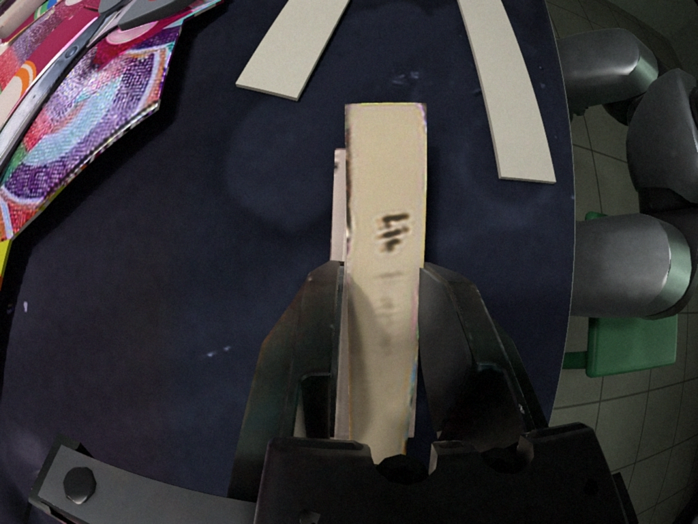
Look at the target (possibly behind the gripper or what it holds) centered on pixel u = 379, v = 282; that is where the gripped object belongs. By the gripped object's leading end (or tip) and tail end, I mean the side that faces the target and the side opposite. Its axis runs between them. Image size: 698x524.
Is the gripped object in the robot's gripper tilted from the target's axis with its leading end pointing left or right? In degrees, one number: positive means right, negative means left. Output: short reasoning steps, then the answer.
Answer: Leading end at (382, 281)
10 mm back along its center line: (386, 279)
If it were straight, that would be at (388, 277)
The difference has a component of 1.6 px left
At about 3.58 px/mm, that's 1.6 / 3.58 = 0.4 mm
Its tail end leans asin(0.4 / 10) = 2° that way, so its leading end points right
So: 2
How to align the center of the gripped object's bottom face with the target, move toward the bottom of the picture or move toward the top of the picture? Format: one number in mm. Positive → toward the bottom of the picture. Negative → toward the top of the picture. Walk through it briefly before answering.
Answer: Leading end at (382, 281), target at (379, 282)
Gap along the axis ≈ 16.2 mm
Pushed straight on, it lands at (375, 285)
Its miss has a component of 3.3 px toward the bottom of the picture
Scale that way ≈ 2.84 px/mm
Offset = 3.3 / 2.84 = 1.2 mm
So: -1.2
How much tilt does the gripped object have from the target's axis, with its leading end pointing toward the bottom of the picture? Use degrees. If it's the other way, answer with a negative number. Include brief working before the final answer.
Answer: Leading end at (382, 281)
10 mm back along its center line: (386, 279)
If it were straight, that would be at (388, 277)
The difference has a component of 1.4 px toward the bottom of the picture
At about 3.62 px/mm, that's 1.4 / 3.62 = 0.4 mm
Its tail end leans asin(0.4 / 10) = 2° that way, so its leading end points toward the top of the picture
So: -2
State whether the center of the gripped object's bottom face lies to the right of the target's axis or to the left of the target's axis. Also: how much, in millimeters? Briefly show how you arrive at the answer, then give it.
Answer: Leading end at (382, 281), target at (379, 282)
Gap along the axis ≈ 16.2 mm
Pushed straight on, it lands at (375, 285)
Its miss has a component of 4.2 px left
Scale that way ≈ 2.81 px/mm
Offset = 4.2 / 2.81 = 1.5 mm
So: Left, 1.5 mm
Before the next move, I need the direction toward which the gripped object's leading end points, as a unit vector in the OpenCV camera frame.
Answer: [-0.01, 0.11, 0.99]
